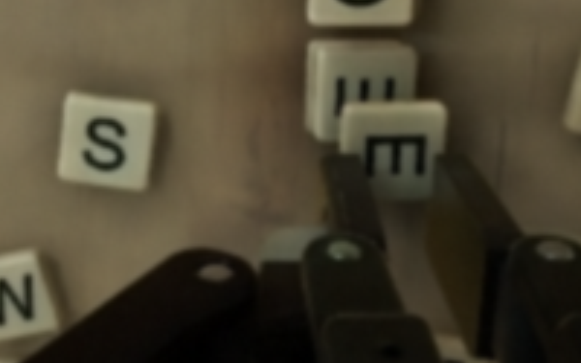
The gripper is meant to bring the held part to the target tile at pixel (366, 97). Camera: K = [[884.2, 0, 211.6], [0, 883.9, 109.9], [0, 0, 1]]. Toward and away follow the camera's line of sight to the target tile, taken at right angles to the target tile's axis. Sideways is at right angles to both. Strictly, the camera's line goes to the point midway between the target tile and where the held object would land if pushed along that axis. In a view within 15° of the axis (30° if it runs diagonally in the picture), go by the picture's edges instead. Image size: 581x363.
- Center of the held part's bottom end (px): [390, 148]
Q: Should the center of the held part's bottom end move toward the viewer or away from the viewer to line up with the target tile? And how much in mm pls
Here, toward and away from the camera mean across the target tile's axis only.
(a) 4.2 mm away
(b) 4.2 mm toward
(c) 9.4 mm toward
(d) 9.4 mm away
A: c
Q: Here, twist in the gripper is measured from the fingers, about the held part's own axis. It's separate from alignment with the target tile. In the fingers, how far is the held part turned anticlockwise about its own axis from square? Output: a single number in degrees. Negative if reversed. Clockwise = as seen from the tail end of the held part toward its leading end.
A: +1
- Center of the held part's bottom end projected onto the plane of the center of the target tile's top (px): [385, 138]
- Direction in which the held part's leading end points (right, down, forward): [0.00, -0.29, 0.96]
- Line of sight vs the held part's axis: 22 degrees
